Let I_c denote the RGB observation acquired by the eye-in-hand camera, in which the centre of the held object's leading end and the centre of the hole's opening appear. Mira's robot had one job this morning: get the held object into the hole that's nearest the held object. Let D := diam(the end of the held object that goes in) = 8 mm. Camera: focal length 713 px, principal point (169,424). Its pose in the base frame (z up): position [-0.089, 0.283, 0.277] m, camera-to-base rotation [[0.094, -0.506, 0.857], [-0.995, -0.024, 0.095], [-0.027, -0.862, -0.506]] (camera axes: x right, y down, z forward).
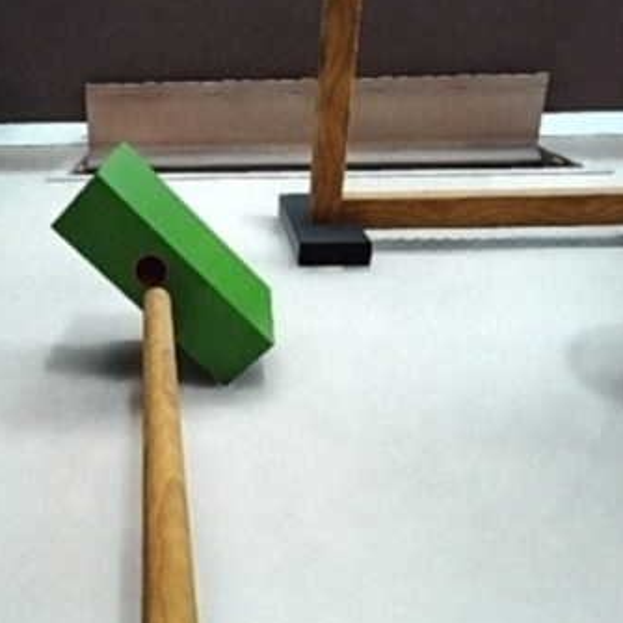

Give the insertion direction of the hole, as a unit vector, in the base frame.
[1.00, 0.00, 0.00]

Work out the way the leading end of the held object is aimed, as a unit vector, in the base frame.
[0.99, 0.12, 0.00]

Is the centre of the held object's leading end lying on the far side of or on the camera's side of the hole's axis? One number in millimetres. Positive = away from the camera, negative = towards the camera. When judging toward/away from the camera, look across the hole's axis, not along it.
5.2

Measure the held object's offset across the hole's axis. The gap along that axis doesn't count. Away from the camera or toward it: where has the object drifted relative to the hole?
Away from it

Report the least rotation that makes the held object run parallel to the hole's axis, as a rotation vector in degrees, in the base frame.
[0, 0, -7]

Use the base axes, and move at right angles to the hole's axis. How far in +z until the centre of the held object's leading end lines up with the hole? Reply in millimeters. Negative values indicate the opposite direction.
6.4

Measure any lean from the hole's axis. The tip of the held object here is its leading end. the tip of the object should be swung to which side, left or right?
right

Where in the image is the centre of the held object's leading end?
(156,299)

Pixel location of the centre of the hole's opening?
(150,271)

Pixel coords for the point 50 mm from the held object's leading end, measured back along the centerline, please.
(159,374)

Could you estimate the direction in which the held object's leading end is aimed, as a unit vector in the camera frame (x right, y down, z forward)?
[-0.03, -0.51, 0.86]

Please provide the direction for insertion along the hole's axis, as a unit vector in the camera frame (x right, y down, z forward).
[0.09, -0.51, 0.86]

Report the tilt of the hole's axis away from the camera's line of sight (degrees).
20 deg

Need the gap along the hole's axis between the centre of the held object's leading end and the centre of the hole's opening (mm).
6.9 mm

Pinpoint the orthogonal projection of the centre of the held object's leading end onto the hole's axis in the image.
(148,278)

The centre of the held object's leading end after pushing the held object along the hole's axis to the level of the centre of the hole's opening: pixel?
(159,291)
